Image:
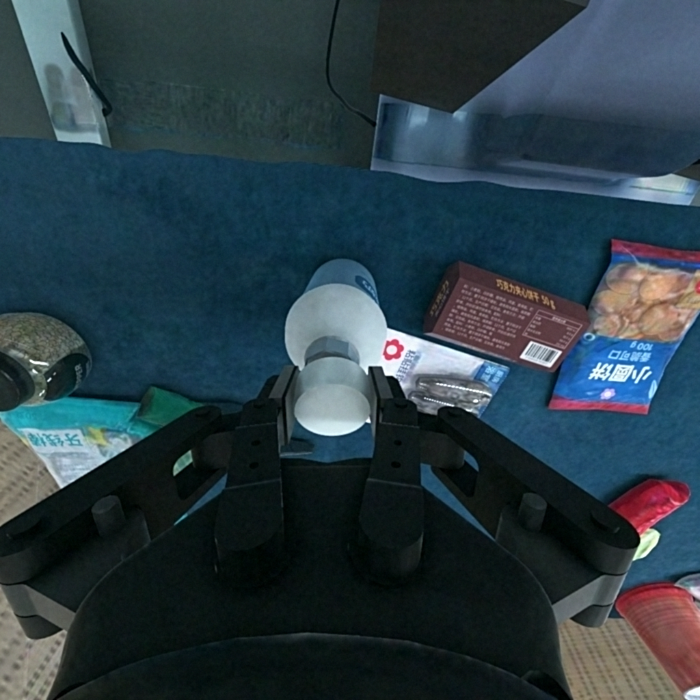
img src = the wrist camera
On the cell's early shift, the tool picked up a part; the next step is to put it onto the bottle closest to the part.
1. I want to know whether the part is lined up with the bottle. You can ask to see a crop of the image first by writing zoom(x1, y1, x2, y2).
zoom(270, 340, 380, 450)
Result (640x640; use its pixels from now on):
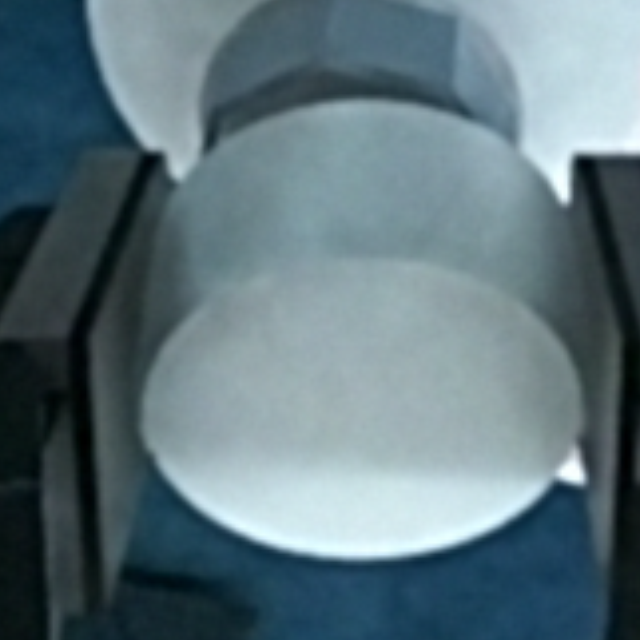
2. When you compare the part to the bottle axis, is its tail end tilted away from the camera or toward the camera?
Away
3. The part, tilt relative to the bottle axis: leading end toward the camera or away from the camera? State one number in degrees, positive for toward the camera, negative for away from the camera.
8
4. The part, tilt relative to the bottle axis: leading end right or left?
Left
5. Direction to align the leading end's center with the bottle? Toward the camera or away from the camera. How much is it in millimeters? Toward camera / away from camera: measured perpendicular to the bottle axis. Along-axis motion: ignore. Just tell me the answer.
Away, 0.5 mm
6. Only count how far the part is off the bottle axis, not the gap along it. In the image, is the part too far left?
No
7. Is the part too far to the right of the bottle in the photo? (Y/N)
Y
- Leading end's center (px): (366, 265)
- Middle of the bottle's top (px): (348, 202)
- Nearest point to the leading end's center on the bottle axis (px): (338, 267)
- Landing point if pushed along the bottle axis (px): (374, 200)
